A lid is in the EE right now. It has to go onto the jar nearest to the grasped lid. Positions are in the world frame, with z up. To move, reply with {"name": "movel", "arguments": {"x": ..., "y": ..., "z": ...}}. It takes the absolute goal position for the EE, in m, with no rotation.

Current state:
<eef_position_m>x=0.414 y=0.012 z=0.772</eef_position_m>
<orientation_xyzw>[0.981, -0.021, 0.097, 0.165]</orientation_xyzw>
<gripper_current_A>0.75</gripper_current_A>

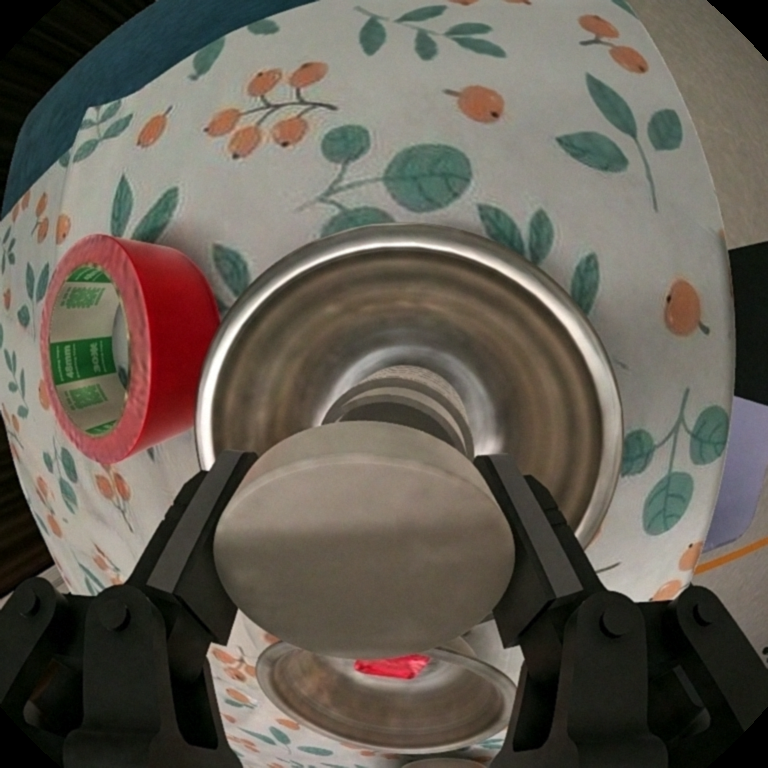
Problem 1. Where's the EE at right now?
x=0.414 y=0.012 z=0.772
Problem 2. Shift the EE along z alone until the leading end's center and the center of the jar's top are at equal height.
{"name": "movel", "arguments": {"x": 0.414, "y": 0.012, "z": 0.743}}
